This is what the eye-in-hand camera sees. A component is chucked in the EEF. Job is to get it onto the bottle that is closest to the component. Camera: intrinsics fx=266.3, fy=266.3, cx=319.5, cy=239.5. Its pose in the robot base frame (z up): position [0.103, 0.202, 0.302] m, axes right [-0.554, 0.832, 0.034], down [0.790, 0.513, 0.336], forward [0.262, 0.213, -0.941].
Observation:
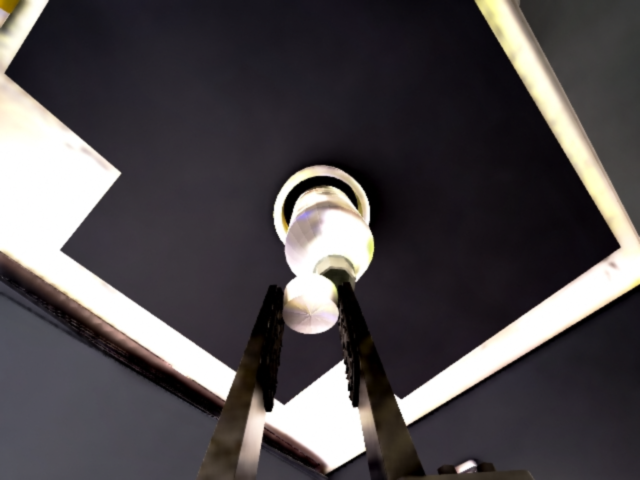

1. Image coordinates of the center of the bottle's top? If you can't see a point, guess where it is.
[336, 284]
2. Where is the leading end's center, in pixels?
[310, 292]
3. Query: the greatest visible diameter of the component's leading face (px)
51
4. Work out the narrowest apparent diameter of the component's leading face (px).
38
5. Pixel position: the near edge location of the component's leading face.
[308, 272]
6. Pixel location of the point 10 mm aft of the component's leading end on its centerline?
[310, 305]
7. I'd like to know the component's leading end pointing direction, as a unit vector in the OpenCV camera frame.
[-0.02, -0.52, 0.85]
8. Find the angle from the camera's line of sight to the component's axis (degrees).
42
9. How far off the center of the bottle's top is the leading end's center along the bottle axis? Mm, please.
6 mm
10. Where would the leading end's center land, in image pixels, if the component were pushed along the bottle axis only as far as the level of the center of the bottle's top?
[310, 286]
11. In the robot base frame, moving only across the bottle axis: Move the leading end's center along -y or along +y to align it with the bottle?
+y
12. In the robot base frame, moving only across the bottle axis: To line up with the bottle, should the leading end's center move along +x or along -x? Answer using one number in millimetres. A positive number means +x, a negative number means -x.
-9
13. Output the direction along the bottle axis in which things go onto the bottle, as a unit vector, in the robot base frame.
[0.00, 0.00, -1.00]
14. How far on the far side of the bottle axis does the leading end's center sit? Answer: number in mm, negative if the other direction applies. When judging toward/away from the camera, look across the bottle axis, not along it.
0
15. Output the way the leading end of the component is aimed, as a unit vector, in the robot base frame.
[-0.17, -0.10, -0.98]
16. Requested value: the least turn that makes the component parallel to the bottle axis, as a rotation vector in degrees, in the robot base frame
[6, -10, 0]
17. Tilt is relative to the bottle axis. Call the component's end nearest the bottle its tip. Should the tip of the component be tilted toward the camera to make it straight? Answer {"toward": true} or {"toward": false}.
{"toward": false}
